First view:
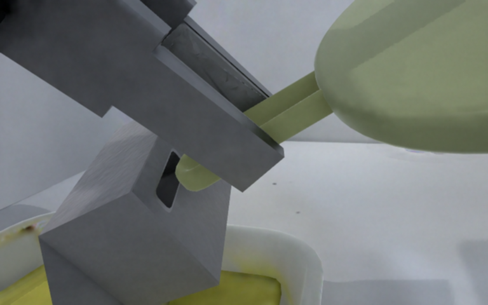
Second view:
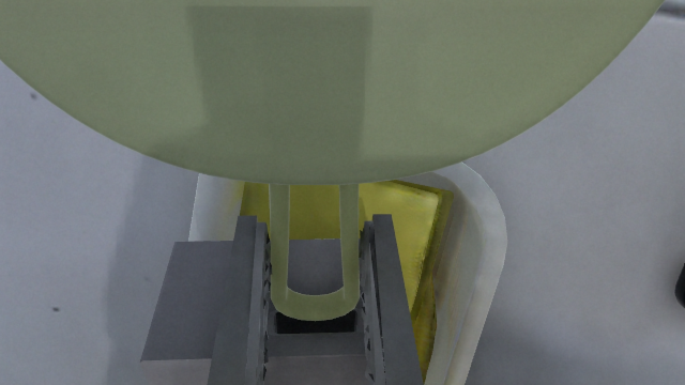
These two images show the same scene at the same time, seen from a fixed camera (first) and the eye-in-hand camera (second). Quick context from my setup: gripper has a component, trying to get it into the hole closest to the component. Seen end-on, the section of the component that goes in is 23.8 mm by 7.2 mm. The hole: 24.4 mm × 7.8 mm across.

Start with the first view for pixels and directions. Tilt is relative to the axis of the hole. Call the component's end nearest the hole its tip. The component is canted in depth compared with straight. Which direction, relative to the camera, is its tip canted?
Away from the camera
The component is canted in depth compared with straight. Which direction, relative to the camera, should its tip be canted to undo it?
Toward the camera
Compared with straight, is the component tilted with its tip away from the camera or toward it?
It's tilted with its tip away from the camera.
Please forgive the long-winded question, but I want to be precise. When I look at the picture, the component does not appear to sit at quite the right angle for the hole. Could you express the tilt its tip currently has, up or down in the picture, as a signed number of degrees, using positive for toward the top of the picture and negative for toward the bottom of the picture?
-5°
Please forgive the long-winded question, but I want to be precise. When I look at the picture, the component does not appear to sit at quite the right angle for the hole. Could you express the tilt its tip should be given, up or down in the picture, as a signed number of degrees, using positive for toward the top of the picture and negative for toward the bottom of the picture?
+5°
